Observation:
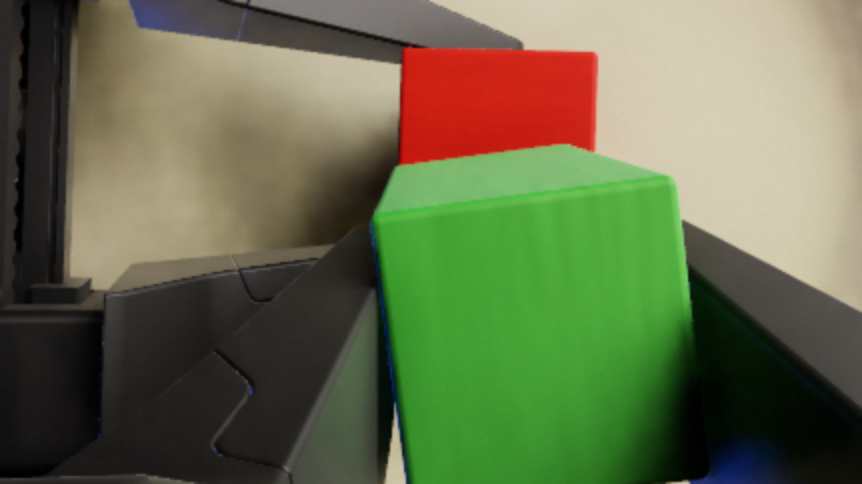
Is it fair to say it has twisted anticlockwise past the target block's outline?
Yes
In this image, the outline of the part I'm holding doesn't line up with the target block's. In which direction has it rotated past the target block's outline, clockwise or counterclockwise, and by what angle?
Counterclockwise, 9°.
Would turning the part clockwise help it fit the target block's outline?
Yes.
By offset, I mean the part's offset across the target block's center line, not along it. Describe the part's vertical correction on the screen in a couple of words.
Move it up
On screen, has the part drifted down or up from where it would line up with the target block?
Down
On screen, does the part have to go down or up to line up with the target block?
Up
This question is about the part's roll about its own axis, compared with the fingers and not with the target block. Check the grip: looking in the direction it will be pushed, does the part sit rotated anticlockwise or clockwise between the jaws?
It sits rotated anticlockwise between the jaws.
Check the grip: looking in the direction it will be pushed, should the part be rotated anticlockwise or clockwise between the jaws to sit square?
It should be rotated clockwise between the jaws.
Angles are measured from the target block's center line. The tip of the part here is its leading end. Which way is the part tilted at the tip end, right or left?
Left
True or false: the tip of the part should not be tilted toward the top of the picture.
True
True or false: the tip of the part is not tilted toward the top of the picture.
False
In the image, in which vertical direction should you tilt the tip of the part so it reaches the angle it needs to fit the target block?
Down
